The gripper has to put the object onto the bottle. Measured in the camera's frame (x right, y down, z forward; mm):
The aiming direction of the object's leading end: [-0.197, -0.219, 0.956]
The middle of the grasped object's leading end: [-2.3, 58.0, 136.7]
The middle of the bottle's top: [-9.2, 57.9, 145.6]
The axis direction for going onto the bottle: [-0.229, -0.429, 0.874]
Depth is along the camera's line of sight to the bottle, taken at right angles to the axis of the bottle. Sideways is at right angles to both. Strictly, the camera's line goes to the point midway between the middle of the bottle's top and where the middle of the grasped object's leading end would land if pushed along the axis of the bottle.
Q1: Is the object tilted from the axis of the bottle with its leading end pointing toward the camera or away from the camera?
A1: away

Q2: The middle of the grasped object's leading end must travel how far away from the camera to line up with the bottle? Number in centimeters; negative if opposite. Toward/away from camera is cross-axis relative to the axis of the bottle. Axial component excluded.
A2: 0.30

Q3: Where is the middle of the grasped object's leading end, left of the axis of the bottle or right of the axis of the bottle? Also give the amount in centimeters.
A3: right, 0.54 cm
